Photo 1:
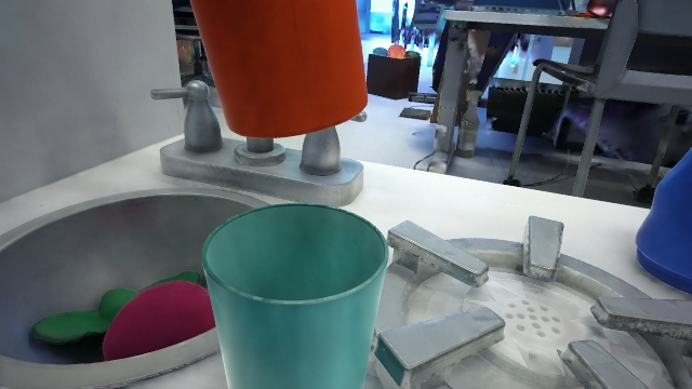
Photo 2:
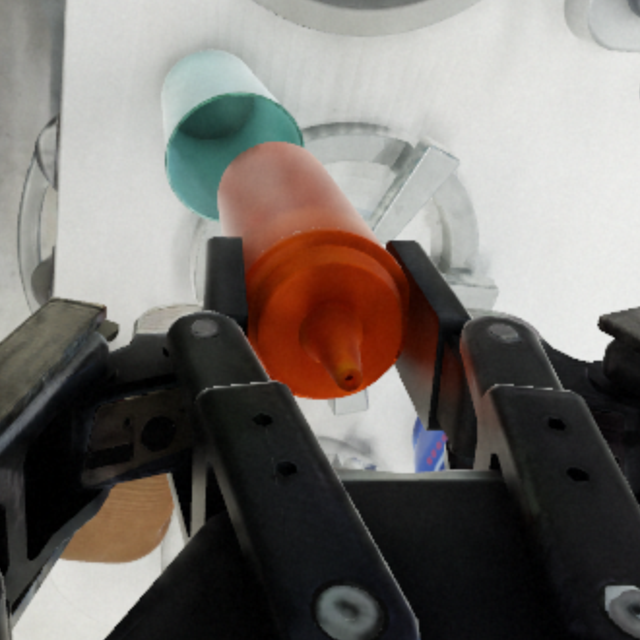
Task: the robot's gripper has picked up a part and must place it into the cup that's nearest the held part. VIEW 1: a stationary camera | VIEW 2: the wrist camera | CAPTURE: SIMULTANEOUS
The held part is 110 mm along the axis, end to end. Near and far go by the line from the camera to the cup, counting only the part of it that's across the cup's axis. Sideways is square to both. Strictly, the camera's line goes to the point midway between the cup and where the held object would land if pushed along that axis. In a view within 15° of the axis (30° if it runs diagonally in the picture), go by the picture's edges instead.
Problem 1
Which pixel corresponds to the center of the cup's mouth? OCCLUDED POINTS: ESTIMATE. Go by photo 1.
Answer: x=297, y=243
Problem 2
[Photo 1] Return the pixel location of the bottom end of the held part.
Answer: x=298, y=114
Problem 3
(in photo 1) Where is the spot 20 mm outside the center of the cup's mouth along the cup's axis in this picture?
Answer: x=297, y=171
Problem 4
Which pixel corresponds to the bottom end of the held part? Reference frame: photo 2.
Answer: x=274, y=196
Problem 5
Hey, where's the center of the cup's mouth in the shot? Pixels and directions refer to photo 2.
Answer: x=236, y=160
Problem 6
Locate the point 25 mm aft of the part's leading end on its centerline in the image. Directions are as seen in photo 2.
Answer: x=285, y=222
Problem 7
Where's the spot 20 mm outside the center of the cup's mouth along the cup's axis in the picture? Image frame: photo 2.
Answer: x=246, y=185
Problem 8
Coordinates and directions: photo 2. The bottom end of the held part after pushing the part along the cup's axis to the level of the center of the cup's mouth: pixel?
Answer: x=254, y=154
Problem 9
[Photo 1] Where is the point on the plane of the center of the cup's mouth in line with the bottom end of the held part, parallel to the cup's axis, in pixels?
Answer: x=298, y=230
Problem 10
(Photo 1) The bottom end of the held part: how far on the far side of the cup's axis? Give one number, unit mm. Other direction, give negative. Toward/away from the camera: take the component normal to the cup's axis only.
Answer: 6
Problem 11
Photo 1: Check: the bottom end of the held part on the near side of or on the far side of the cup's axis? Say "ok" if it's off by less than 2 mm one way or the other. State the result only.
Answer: far side
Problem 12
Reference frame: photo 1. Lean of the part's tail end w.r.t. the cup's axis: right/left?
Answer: left
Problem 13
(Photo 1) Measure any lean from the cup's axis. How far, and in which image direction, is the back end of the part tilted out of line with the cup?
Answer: 11° to the left
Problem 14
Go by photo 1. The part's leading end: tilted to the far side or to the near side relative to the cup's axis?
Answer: far side
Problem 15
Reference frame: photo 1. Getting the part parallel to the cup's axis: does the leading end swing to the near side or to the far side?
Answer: near side
